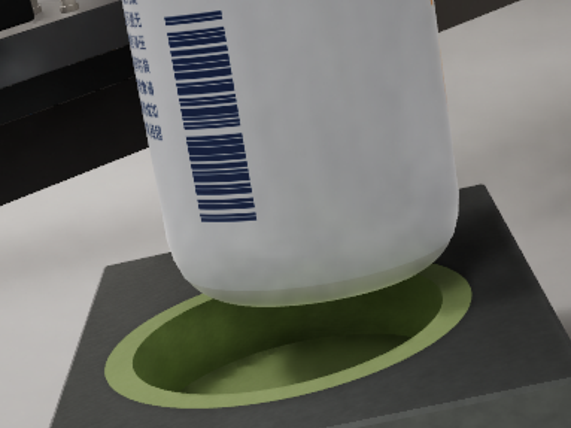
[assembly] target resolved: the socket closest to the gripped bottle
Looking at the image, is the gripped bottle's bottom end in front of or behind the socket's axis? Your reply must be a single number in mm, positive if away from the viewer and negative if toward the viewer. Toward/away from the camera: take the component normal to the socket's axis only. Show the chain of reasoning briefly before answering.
Lower end at (320, 271), socket at (285, 325)
Gap along the axis ≈ 3.5 mm
Pushed straight in, it lands at (324, 290)
Its miss has a component of 25.6 px away from the viewer
Scale that way ≈ 1.92 px/mm
Offset = 25.6 / 1.92 = 13.3 mm
Answer: 13.3
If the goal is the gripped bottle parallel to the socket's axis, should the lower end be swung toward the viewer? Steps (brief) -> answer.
If it were straight, the gripped bottle would be seen about 72° from end-on
It's seen about 75° from end-on
Its top leans 75 - 72 = 3° away from the viewer, so its lower end points toward the viewer
Answer: no
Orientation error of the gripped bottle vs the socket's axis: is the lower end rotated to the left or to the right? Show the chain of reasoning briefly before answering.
Lower end at (320, 271)
30 mm back along its center line: (293, 100)
If it were straight, that would be at (283, 104)
The difference has a component of 11.0 px to the right
At about 6.01 px/mm, that's 11.0 / 6.01 = 1.8 mm
Its top leans asin(1.8 / 30) = 3° that way, so its lower end points to the left
Answer: left
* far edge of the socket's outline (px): (277, 278)
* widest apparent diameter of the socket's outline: 316 px
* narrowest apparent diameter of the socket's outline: 106 px
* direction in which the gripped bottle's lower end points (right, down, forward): [0.17, 0.94, 0.29]
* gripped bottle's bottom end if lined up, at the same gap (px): (281, 306)
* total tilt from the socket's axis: 5°
